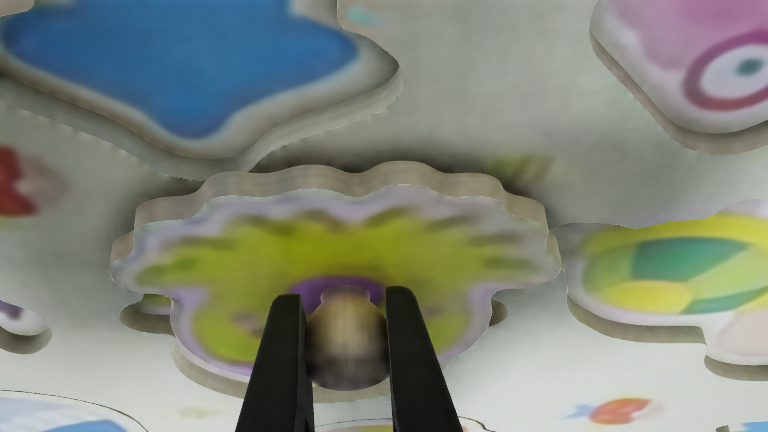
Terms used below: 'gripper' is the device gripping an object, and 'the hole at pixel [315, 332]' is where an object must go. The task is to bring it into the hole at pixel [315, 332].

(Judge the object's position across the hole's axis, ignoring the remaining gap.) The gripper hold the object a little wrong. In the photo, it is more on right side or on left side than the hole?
Right side
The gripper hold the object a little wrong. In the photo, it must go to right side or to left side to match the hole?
Left side
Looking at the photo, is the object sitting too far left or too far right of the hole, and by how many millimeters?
Too far right, 3.5 mm
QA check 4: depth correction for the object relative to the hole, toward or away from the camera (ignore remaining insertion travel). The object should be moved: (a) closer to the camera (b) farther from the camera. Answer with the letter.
b
